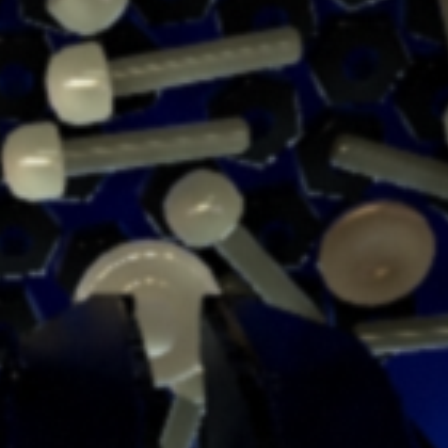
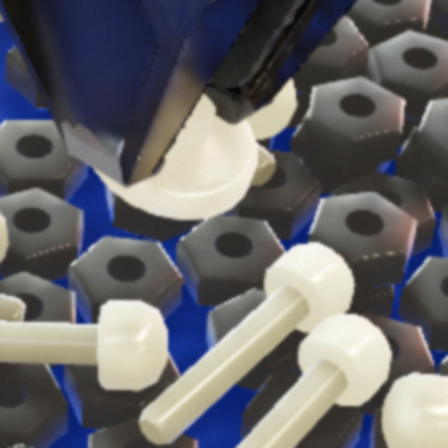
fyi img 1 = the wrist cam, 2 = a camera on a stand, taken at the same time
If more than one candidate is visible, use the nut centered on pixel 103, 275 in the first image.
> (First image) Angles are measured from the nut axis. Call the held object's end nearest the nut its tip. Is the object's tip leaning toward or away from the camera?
It's leaning away from the camera.

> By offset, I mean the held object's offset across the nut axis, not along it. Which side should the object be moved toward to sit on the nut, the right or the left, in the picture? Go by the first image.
left

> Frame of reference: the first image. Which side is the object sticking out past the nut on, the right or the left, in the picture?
right

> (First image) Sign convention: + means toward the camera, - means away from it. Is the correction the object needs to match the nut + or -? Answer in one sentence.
The correction is -.

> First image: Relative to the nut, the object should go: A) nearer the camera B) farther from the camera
B

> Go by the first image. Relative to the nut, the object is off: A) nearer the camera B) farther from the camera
A
